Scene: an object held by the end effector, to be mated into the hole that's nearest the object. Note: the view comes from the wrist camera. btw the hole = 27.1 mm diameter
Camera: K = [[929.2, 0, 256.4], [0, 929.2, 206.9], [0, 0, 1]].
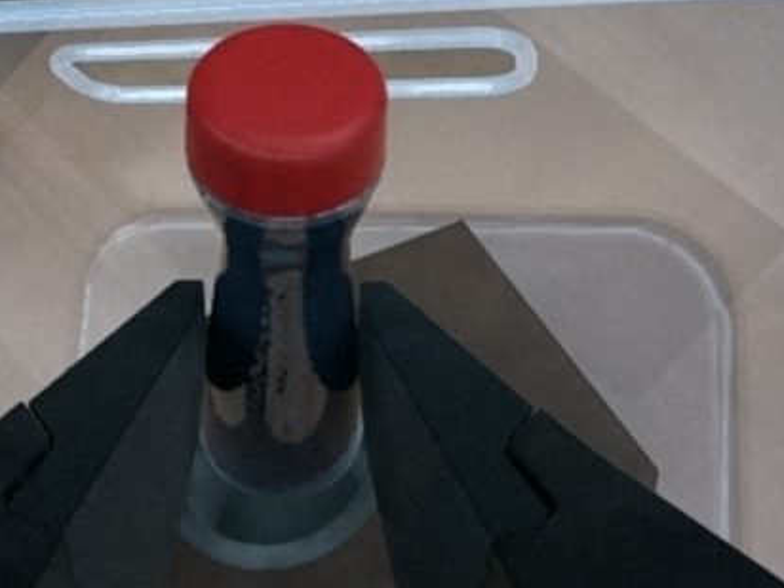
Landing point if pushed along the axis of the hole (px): x=289, y=453
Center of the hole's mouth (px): x=272, y=456
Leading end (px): x=280, y=425
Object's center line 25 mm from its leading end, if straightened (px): x=245, y=304
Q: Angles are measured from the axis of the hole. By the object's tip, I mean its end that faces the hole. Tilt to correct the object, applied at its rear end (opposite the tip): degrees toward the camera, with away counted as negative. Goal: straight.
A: -10°
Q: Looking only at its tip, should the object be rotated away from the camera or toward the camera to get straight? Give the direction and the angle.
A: Toward the camera, 10°
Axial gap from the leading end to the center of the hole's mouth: 7.0 mm
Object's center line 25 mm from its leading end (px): x=282, y=323
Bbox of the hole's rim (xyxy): [181, 380, 367, 544]
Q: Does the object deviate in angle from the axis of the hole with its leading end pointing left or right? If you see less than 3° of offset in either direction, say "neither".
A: Left
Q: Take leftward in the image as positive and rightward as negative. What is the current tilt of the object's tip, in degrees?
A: 8°
